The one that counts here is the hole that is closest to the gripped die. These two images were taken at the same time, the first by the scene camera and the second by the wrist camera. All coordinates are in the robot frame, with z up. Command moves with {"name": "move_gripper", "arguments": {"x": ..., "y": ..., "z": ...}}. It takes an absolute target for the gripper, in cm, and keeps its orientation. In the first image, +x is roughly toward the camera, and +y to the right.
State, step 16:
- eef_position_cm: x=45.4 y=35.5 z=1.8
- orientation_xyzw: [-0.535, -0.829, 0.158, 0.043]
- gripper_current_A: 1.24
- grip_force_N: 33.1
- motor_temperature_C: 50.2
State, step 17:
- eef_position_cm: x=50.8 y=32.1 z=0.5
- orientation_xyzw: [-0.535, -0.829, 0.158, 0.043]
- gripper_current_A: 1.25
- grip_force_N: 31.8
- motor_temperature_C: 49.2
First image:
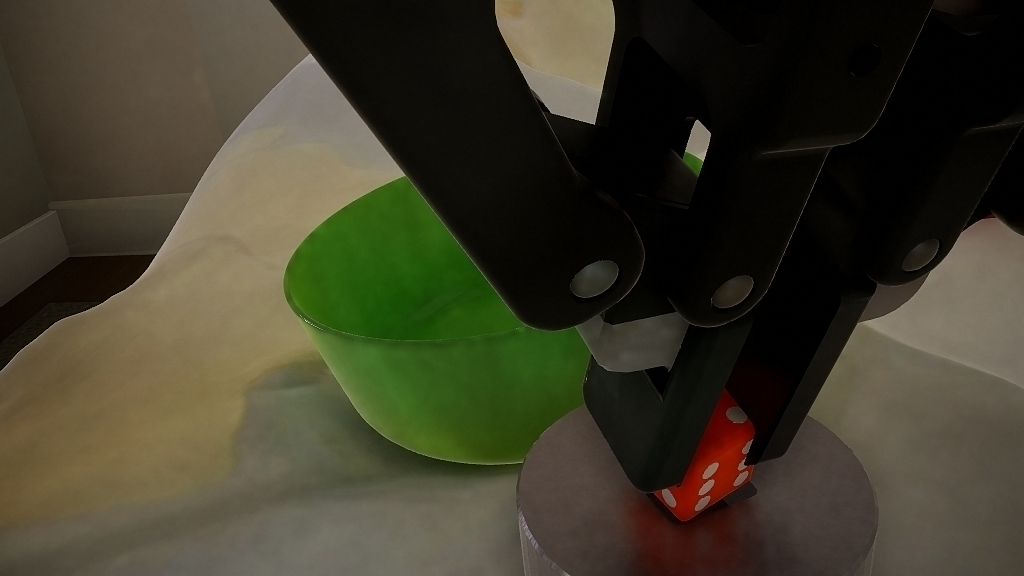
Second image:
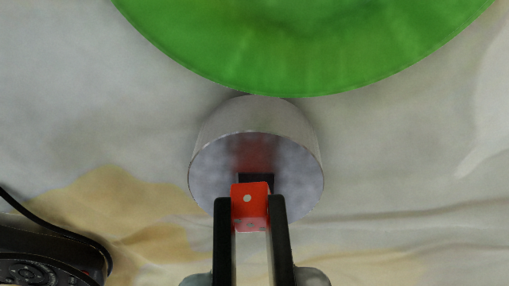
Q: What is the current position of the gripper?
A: x=50.8 y=32.1 z=0.5
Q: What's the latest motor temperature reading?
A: 49.2 C
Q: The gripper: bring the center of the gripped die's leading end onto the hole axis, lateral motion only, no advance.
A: {"name": "move_gripper", "arguments": {"x": 50.7, "y": 32.2, "z": 0.5}}
